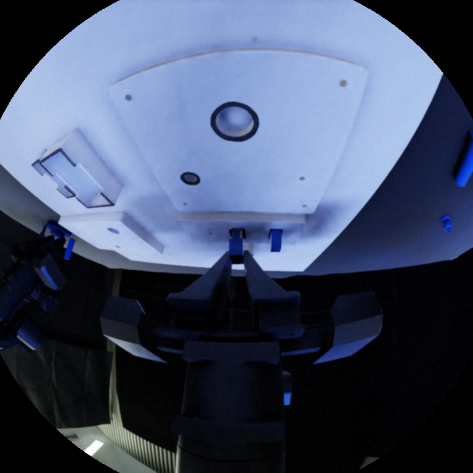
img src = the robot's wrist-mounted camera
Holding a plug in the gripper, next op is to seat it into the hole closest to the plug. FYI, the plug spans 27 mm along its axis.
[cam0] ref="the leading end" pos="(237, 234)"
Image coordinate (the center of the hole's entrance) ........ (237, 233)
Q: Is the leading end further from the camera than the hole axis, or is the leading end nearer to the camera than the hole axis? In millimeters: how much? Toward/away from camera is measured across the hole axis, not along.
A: Hard to tell from this view: somewhere between 7 mm nearer and 4 mm further. I'd look again from closer, or from another side.
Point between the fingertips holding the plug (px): (239, 253)
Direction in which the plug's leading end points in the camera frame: [0.00, -0.86, 0.51]
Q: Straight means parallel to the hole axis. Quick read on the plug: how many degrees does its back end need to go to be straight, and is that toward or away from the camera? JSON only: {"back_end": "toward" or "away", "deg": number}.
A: {"back_end": "away", "deg": 7}
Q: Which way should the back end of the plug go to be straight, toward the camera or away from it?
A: Away from the camera, by 7°.
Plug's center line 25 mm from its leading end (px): (237, 258)
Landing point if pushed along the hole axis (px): (237, 232)
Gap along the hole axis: 2 mm
